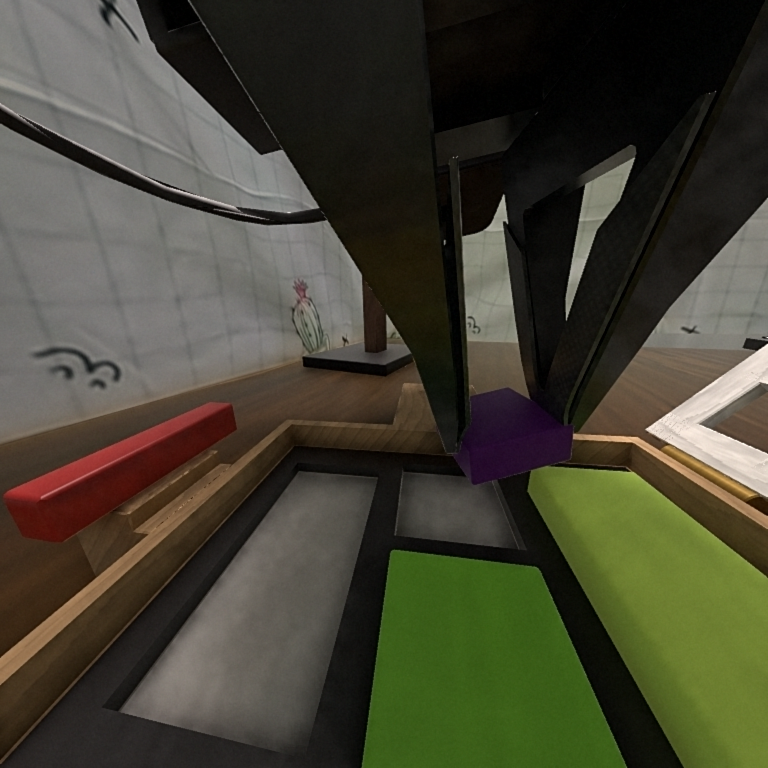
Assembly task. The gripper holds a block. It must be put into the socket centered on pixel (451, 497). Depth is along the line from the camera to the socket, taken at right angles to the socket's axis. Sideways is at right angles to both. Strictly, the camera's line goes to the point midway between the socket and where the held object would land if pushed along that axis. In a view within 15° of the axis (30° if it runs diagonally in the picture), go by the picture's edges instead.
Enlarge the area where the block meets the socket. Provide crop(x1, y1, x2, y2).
crop(360, 350, 730, 720)
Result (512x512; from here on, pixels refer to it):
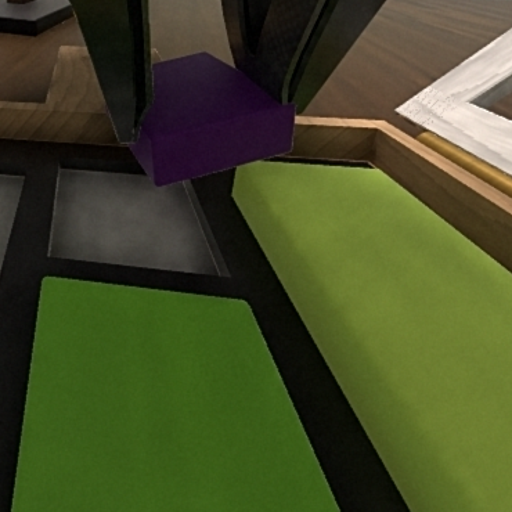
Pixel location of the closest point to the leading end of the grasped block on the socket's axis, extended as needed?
(130, 154)
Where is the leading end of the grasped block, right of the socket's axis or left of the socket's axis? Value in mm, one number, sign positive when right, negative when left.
10
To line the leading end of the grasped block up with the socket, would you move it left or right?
Left
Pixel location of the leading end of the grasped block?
(185, 130)
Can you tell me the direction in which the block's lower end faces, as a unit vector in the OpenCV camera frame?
[0.18, 0.92, 0.35]
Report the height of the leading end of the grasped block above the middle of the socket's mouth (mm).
12 mm
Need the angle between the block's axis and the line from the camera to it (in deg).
54°
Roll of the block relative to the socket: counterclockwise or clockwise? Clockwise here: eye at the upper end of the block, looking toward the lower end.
Counterclockwise
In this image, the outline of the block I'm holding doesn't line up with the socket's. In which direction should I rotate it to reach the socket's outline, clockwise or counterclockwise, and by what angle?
Clockwise, 16°.
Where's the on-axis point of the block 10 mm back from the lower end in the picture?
(184, 91)
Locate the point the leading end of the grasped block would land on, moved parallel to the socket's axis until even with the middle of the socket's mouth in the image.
(180, 175)
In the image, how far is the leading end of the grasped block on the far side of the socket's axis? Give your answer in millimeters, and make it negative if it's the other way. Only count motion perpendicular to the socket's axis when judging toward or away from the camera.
13
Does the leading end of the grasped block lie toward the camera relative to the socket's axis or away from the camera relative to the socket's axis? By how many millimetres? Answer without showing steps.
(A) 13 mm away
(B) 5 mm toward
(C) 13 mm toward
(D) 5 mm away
A
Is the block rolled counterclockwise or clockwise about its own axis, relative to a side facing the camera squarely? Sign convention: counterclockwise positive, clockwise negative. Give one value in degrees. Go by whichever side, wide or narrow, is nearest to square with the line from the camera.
29
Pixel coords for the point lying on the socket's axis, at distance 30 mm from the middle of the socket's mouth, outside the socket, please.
(136, 66)
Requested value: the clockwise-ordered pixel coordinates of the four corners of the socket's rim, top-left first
(59, 156), (183, 165), (232, 277), (46, 257)
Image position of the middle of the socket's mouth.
(126, 203)
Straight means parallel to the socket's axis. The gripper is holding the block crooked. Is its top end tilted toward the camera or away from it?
toward
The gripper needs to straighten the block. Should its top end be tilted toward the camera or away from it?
away
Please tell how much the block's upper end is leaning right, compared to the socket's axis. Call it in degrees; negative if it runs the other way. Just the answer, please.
-7
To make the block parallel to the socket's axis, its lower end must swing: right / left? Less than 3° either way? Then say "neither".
Left
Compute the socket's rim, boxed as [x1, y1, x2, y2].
[46, 156, 232, 277]
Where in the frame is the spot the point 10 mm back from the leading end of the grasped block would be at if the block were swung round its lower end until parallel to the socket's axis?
(190, 88)
